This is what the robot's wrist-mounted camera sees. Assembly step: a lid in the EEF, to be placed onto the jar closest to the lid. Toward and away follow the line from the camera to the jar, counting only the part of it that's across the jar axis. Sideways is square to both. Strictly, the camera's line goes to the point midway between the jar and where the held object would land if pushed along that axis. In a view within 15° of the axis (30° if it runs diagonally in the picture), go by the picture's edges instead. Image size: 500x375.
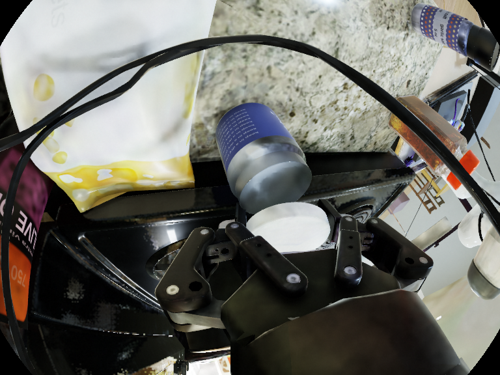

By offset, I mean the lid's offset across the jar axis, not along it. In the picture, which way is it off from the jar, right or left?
left

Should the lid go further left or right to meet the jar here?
right

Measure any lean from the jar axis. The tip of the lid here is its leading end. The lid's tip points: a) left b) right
b

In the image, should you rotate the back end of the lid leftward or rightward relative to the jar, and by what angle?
Rightward, 11.8°

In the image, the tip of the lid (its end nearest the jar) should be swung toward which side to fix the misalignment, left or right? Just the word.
left

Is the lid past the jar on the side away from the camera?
Yes

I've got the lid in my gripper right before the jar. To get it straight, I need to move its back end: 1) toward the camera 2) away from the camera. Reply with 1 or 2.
2

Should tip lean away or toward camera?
toward

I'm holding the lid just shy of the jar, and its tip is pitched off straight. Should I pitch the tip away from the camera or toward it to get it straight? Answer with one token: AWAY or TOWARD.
TOWARD
